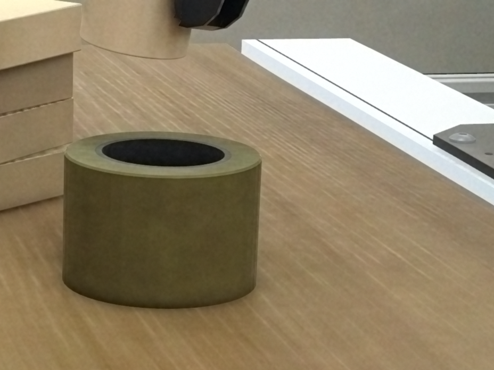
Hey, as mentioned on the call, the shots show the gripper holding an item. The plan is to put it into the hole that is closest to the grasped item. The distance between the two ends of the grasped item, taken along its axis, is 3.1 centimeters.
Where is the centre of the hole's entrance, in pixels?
(163, 152)

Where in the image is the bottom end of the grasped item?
(133, 44)

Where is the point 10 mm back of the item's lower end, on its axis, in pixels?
(139, 7)

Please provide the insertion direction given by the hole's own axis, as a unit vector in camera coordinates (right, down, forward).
[-0.04, 0.96, 0.28]

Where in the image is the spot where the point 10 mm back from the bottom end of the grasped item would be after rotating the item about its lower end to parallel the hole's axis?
(134, 6)

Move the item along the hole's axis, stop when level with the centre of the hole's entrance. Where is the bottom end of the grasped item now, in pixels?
(130, 146)

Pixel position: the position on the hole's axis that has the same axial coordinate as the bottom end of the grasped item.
(166, 49)

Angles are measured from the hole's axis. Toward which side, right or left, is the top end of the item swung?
right

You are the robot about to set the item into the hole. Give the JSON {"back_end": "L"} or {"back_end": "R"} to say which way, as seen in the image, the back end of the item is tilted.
{"back_end": "R"}

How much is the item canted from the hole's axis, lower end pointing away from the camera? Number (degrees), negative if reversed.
2

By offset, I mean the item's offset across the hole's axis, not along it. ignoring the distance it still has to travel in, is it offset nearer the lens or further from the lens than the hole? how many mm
further from the lens, 5 mm

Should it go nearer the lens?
Yes
